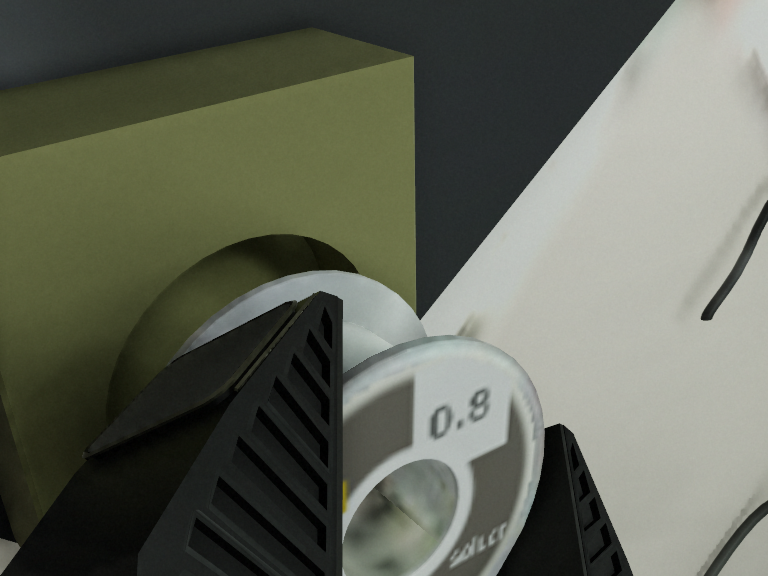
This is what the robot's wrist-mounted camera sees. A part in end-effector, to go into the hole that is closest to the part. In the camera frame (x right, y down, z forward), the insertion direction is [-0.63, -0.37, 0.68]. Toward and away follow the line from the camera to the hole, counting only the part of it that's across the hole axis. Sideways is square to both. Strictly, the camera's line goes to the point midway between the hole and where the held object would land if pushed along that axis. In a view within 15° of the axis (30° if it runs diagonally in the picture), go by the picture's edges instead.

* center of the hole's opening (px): (253, 376)
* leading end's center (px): (292, 429)
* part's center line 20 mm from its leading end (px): (363, 489)
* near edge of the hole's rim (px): (156, 293)
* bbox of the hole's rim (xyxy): [105, 235, 373, 508]
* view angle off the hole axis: 43.2 deg
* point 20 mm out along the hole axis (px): (314, 427)
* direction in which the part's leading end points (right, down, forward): [-0.61, -0.33, 0.72]
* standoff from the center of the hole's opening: 22.1 mm
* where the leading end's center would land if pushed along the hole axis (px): (226, 372)
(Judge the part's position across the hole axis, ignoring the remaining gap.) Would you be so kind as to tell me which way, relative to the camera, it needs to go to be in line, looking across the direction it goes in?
Away from the camera
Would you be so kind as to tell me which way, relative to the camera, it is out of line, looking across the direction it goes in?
Toward the camera
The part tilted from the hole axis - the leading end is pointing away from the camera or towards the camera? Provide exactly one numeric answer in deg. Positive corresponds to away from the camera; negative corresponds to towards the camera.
+3.3
